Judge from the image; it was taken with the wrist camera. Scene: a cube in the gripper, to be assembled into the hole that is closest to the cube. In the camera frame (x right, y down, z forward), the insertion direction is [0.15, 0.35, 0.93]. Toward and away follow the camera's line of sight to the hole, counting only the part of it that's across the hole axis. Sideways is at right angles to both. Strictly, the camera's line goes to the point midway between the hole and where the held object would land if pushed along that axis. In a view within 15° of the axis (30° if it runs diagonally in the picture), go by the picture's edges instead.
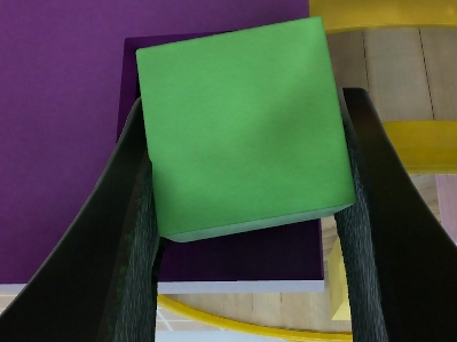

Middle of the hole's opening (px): (192, 100)
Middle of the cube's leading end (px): (247, 152)
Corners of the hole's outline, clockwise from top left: (121, 37), (267, 28), (271, 169), (114, 175)
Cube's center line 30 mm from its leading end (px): (245, 126)
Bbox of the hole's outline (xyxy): [114, 28, 271, 175]
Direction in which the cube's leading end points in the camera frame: [0.06, 0.25, 0.97]
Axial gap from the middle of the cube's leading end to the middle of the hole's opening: 6 mm
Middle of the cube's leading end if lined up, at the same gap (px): (187, 91)
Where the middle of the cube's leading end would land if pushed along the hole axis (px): (250, 159)

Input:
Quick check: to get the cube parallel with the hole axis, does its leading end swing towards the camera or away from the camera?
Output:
Towards

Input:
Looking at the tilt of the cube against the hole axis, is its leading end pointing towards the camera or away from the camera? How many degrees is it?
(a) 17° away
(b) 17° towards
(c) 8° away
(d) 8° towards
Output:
c

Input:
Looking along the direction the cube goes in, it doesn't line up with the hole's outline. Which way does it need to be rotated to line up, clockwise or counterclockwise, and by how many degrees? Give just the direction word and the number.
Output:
clockwise 9

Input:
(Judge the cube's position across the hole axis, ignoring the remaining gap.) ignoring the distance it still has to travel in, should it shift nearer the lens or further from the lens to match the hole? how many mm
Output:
further from the lens, 20 mm

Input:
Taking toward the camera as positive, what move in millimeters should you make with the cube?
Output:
-20 mm
